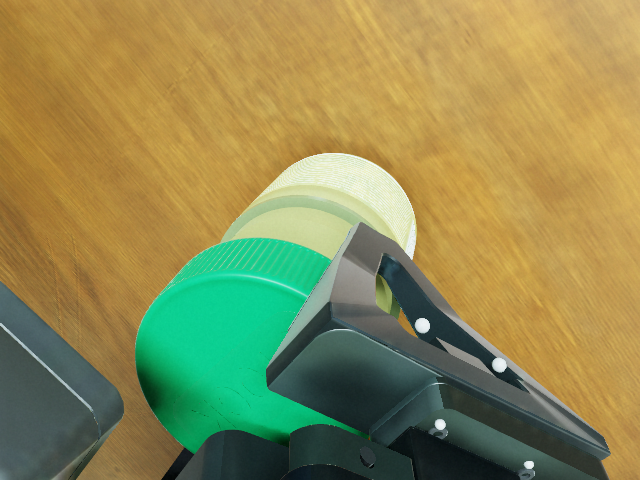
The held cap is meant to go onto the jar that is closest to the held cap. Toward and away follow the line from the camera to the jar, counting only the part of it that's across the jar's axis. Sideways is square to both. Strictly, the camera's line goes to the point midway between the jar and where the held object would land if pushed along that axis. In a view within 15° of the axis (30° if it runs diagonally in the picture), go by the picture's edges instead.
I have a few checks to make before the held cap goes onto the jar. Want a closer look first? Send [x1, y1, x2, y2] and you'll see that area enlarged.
[160, 140, 500, 480]
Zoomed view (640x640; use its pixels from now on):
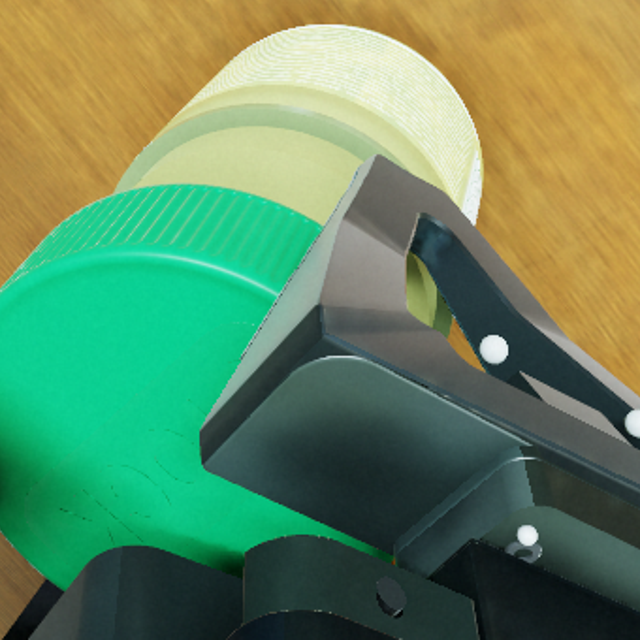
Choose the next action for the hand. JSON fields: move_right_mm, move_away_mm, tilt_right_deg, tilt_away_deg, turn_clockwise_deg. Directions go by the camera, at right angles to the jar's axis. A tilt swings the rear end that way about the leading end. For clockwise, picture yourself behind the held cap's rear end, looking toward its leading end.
{"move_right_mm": 0.3, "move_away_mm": -0.1, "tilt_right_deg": -1, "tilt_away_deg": -1, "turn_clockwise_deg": 0}
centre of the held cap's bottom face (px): (213, 384)
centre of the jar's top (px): (257, 308)
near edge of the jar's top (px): (333, 170)
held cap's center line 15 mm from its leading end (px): (182, 443)
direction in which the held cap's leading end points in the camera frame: [0.22, -0.40, 0.89]
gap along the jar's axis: 24.0 mm
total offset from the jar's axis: 0.4 mm
